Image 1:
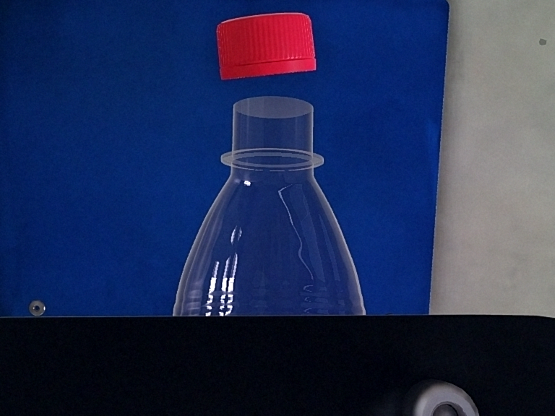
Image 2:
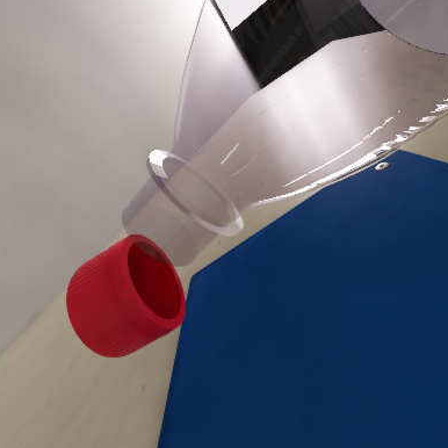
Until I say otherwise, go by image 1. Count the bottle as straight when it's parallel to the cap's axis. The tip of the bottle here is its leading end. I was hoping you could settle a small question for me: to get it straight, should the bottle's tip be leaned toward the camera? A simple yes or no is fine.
Yes

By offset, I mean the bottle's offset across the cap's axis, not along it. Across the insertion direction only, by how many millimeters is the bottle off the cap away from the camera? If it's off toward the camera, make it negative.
-12 mm

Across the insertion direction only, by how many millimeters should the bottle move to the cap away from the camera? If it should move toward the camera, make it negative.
+12 mm

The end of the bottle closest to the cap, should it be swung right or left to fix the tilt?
It should be swung left.

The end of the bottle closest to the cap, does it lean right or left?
It leans right.
